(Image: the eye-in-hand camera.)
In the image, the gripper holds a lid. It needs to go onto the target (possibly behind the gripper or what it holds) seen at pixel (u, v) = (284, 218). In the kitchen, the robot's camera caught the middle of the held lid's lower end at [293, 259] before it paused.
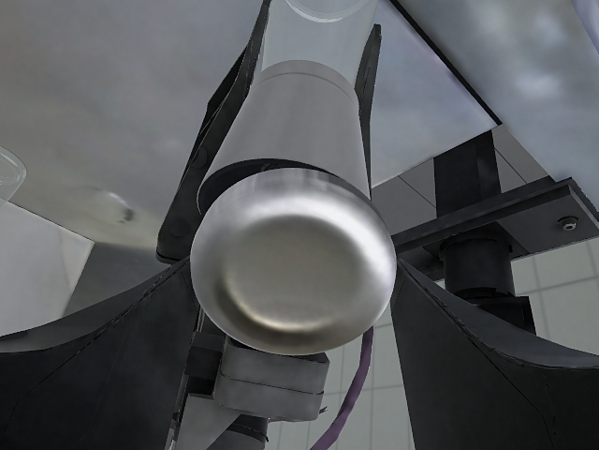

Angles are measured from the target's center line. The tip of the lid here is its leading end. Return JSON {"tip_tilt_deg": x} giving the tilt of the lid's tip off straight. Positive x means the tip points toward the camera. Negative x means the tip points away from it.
{"tip_tilt_deg": -28}

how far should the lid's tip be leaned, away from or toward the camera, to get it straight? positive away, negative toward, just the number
-28°

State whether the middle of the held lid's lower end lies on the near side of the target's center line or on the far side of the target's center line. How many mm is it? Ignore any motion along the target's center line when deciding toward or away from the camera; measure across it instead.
near side, 0.8 mm

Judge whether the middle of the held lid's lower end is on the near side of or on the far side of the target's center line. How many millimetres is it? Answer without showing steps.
near side, 0.8 mm

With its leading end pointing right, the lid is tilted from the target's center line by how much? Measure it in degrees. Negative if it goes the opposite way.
-2

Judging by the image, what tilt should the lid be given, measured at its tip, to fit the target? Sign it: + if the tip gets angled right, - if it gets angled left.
2°

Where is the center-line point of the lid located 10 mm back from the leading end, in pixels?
[292, 276]

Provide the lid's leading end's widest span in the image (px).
196 px

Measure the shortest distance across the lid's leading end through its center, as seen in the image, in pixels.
165 px

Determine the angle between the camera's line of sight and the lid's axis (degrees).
33°

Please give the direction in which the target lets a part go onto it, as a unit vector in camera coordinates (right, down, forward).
[0.12, -0.83, 0.55]

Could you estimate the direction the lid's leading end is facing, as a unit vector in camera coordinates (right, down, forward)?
[0.02, -0.47, 0.88]

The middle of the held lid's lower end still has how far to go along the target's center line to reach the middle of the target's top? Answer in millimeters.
16.1 mm

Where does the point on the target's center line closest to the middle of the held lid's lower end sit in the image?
[277, 258]

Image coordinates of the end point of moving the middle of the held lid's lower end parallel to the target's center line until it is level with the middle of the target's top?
[299, 219]
